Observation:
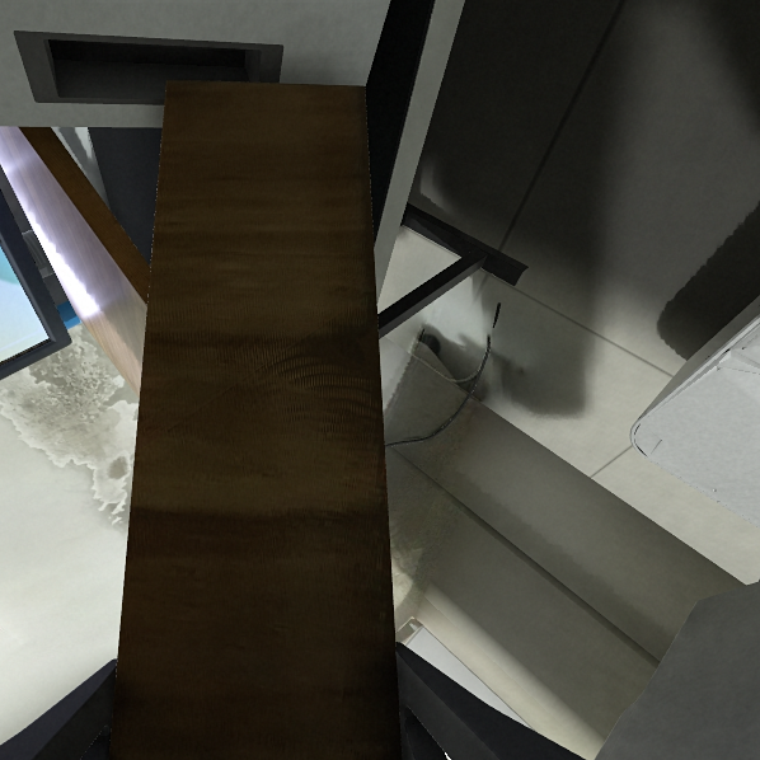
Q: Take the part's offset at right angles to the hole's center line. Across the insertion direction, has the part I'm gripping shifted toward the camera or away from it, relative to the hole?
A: It has shifted away from the camera.
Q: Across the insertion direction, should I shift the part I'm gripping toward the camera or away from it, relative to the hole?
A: I should shift it toward the camera.
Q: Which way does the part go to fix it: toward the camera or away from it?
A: Toward the camera, 15 mm.
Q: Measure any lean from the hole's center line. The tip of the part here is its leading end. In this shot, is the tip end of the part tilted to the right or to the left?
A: It's tilted to the right.
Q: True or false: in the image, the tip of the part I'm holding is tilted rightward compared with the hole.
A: True
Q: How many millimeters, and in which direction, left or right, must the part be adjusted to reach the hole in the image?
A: 30 mm, left
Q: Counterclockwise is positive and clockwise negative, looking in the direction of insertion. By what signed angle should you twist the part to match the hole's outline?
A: -8°
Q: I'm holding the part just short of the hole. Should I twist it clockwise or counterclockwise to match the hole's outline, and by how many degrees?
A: Clockwise, 8 degrees.
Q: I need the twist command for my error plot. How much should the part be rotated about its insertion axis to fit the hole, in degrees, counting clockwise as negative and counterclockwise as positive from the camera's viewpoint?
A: -8°
